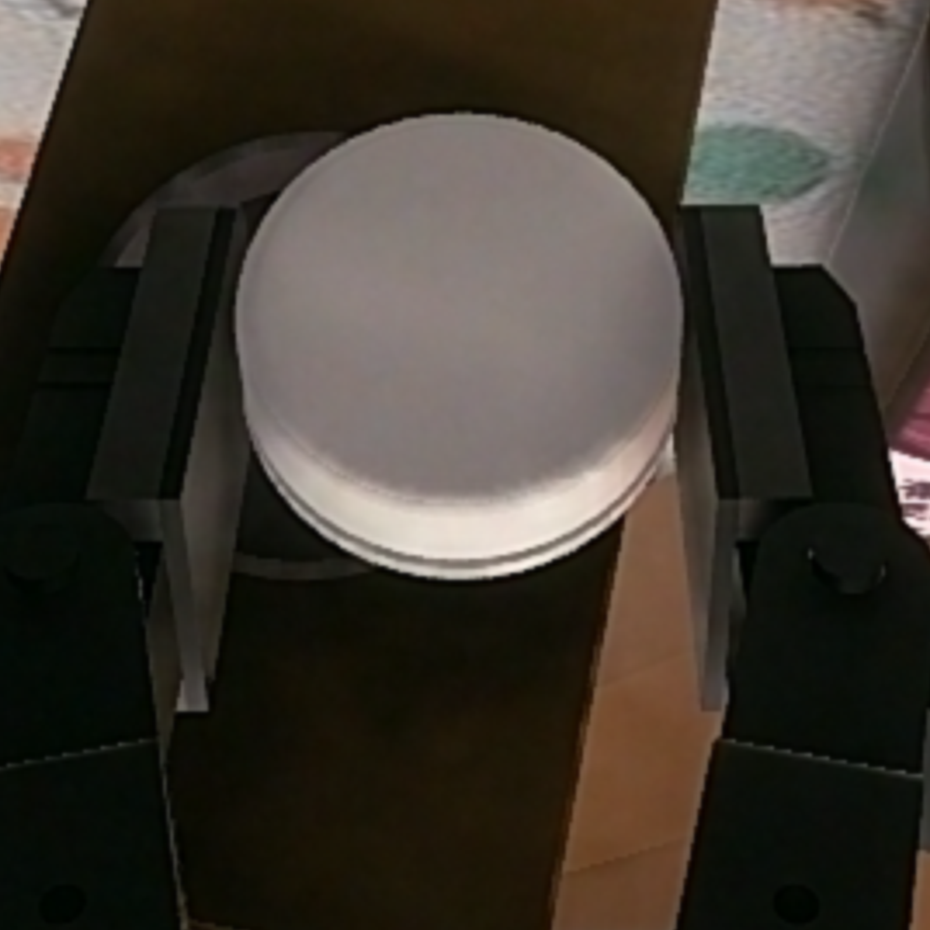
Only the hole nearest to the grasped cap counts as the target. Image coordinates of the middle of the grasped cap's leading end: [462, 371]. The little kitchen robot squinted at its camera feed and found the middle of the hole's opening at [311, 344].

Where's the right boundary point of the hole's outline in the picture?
[529, 314]
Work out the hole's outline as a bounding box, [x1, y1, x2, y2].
[90, 146, 532, 561]
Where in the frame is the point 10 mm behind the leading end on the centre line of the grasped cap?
[459, 320]
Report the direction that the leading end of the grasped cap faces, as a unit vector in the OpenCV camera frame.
[0.00, 0.50, 0.86]
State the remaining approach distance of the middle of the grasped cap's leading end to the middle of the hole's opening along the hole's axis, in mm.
7.0 mm
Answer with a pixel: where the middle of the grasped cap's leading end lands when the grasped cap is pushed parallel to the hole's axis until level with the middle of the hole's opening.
[463, 398]
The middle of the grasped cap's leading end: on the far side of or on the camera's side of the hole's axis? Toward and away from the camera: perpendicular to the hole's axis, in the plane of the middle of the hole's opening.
Camera's side
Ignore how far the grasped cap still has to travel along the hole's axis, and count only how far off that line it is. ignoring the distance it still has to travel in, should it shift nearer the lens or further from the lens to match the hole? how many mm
further from the lens, 7.1 mm
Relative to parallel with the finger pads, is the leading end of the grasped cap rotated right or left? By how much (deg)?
0.0°
